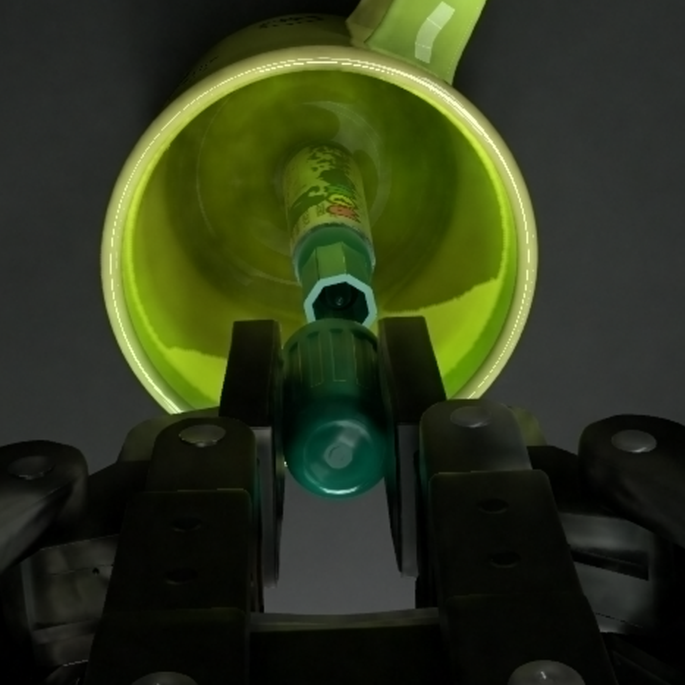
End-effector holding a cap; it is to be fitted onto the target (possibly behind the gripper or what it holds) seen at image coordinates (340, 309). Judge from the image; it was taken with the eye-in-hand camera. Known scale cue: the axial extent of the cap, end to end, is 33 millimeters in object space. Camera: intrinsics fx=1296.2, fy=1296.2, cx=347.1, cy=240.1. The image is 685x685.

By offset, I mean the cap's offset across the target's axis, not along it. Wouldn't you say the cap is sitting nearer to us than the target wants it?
No
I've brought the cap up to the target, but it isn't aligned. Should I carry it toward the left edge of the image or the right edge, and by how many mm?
The right edge, 3 mm
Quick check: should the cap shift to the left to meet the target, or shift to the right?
It should shift to the right.
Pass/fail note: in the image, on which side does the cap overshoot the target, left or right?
Left
